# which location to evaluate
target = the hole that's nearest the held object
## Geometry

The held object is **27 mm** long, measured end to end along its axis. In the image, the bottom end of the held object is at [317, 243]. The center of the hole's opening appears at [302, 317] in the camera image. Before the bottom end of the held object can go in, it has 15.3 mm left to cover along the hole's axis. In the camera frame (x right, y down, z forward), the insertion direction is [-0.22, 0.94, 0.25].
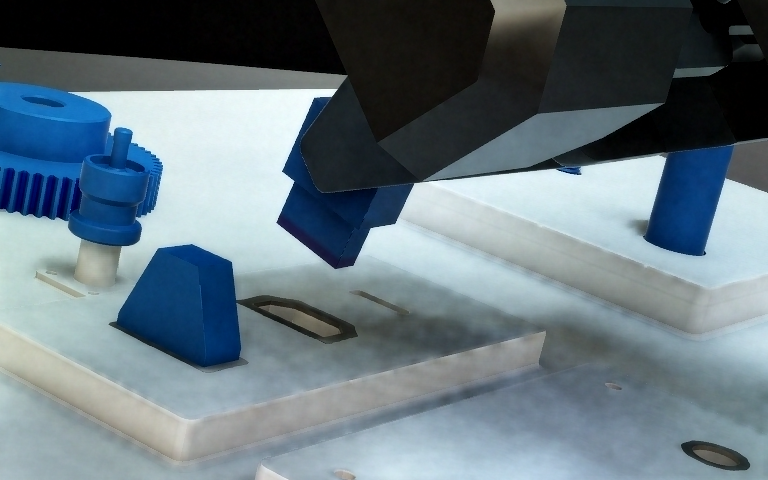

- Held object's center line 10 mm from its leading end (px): [337, 200]
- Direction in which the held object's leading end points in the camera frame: [-0.39, 0.83, 0.39]
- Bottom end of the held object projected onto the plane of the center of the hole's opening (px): [301, 316]
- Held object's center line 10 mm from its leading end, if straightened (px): [328, 194]
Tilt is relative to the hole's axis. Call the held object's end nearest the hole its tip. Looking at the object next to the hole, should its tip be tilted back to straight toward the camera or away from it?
Its tip should be tilted back toward the camera.
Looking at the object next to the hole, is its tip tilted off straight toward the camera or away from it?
Its tip is tilted off away from the camera.
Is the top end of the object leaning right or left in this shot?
Right.
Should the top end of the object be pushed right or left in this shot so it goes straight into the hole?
Left.
